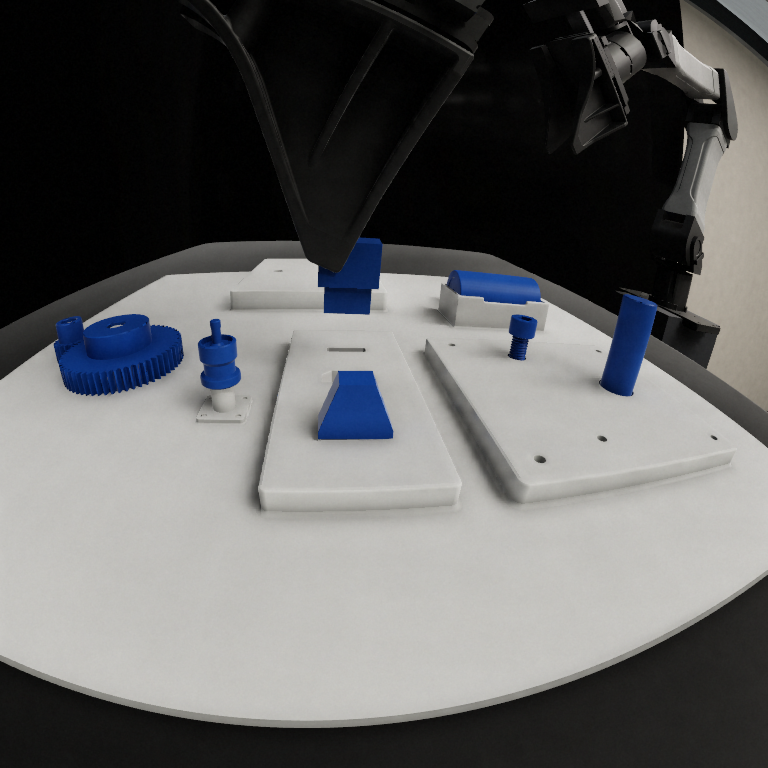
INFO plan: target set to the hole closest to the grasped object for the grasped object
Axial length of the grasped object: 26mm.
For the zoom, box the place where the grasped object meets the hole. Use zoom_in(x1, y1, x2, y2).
zoom_in(220, 220, 420, 420)
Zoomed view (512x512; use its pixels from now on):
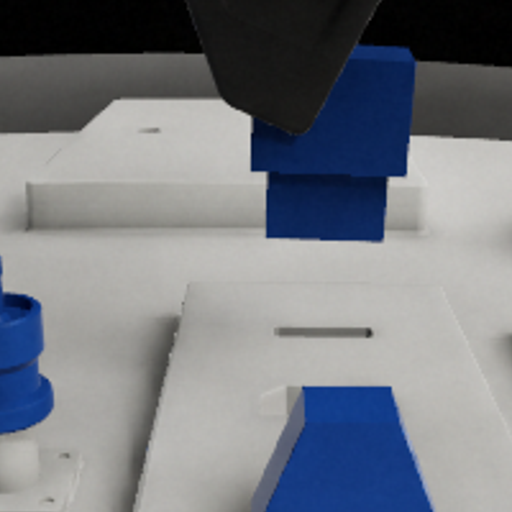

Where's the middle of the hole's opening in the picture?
(325, 399)

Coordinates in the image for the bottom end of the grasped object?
(324, 230)

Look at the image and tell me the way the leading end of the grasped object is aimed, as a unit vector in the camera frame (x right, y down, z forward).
[-0.09, 0.86, 0.50]

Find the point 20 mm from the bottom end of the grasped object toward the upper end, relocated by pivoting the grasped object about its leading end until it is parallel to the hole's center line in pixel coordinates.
(330, 92)

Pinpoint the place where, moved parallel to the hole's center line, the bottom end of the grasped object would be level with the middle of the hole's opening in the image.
(318, 377)

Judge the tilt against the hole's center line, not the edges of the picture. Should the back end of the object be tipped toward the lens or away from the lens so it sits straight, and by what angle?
Away from the lens, 4°

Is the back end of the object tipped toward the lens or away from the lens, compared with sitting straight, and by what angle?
Toward the lens, 4°

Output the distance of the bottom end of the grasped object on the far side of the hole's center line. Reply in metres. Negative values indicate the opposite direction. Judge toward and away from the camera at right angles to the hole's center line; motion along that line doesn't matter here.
0.008

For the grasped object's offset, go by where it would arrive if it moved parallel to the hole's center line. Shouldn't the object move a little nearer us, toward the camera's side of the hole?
Yes
